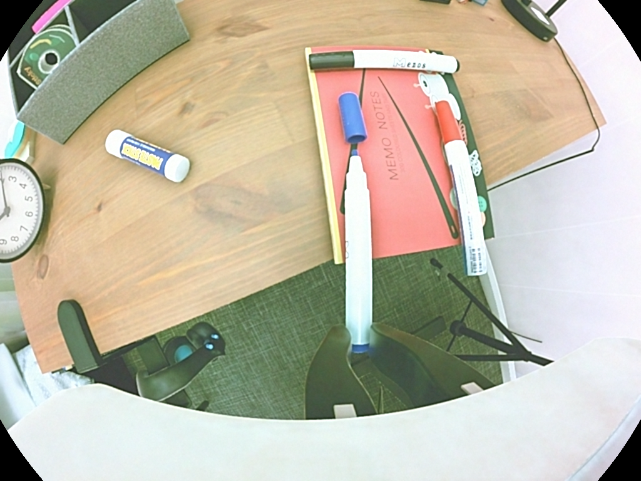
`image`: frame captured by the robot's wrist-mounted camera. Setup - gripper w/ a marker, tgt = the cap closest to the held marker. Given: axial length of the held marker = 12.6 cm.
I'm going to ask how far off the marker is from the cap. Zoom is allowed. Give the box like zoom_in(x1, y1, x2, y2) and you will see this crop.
zoom_in(310, 100, 410, 200)
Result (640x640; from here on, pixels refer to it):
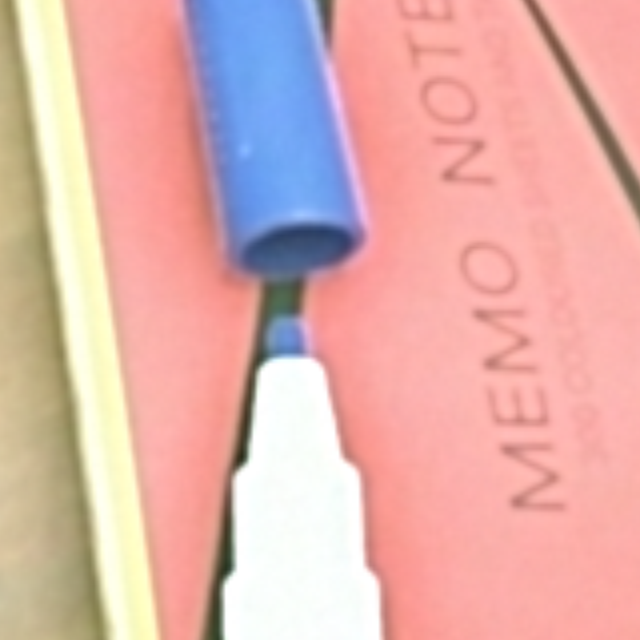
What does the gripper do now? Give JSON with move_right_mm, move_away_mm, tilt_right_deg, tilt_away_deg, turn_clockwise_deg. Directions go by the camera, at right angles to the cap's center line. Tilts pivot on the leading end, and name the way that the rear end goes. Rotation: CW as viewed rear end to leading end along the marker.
{"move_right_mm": 2.4, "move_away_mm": -1.7, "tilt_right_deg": 6, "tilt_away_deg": 7, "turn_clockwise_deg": 0}
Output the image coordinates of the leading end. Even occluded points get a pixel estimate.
(287, 323)
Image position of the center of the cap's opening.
(297, 249)
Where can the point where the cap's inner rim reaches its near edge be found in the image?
(293, 224)
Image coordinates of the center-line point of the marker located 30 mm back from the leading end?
(300, 595)
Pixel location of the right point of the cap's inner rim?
(355, 240)
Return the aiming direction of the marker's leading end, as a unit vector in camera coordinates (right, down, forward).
[0.00, -0.99, 0.16]
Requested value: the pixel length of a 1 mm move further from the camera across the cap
4.0
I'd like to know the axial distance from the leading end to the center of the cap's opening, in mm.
7 mm
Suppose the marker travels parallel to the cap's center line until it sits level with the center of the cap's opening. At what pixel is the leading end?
(275, 260)
